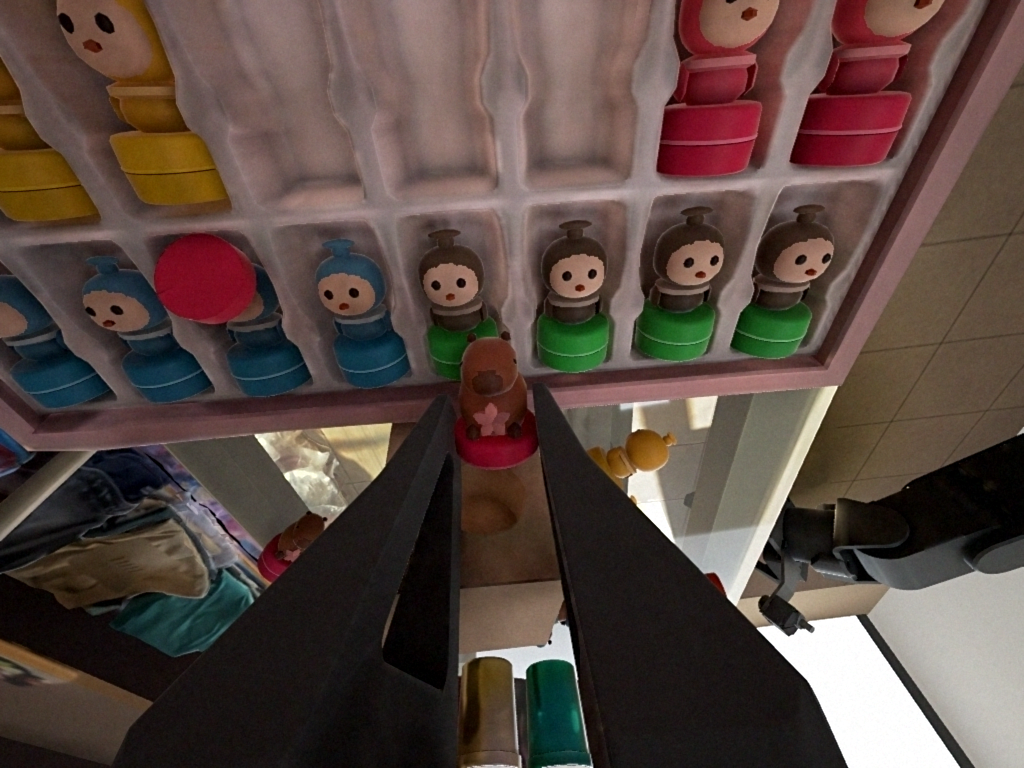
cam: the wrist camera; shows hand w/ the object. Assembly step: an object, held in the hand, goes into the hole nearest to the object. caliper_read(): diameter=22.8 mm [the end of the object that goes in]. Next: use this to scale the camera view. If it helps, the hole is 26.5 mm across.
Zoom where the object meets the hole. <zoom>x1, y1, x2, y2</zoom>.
<zoom>340, 350, 640, 650</zoom>
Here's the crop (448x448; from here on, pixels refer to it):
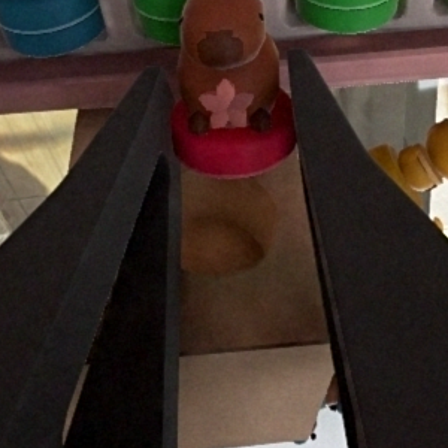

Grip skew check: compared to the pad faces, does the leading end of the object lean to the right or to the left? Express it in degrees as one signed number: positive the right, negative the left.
-4.3

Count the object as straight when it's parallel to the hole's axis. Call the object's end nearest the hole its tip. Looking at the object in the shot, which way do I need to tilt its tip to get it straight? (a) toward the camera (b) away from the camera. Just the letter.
b

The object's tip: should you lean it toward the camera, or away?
away

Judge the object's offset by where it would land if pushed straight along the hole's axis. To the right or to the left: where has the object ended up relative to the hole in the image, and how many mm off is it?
To the right, 2.5 mm

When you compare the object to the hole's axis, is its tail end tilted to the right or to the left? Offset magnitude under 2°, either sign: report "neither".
Left

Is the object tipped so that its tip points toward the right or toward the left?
Its tip points toward the right.

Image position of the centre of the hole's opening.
(214, 216)

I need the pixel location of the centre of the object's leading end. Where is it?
(235, 136)

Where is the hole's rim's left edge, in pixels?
(149, 211)

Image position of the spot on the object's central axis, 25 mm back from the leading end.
(223, 12)

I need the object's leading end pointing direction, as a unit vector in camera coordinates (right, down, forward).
[0.06, 0.87, 0.49]

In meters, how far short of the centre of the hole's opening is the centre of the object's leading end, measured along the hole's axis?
0.0230 m

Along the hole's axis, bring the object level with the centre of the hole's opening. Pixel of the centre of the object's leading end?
(226, 216)

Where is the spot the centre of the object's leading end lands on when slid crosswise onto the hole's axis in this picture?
(221, 136)

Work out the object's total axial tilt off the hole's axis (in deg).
11.5°
